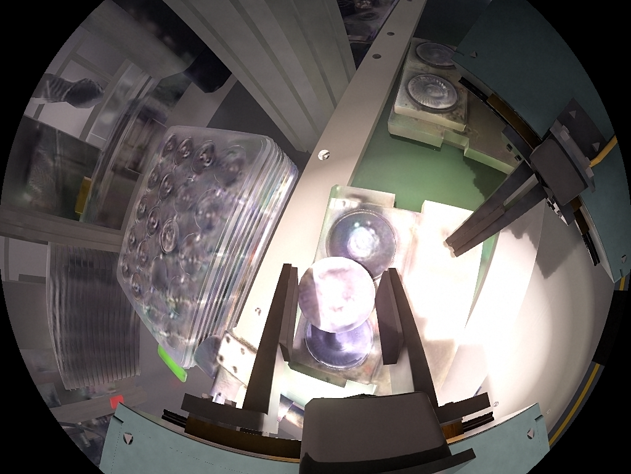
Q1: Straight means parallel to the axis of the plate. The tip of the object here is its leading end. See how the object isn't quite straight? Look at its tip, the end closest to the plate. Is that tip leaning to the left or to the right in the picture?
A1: Left
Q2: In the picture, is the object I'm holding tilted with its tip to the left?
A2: Yes
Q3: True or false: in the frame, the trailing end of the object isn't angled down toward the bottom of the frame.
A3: True
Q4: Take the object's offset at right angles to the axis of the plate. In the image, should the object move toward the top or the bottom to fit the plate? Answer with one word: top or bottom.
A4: bottom
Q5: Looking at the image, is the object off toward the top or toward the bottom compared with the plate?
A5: It's off toward the top of the image.
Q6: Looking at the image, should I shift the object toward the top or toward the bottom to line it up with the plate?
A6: Shift it toward the bottom of the image.
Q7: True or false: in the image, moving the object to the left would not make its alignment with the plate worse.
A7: False
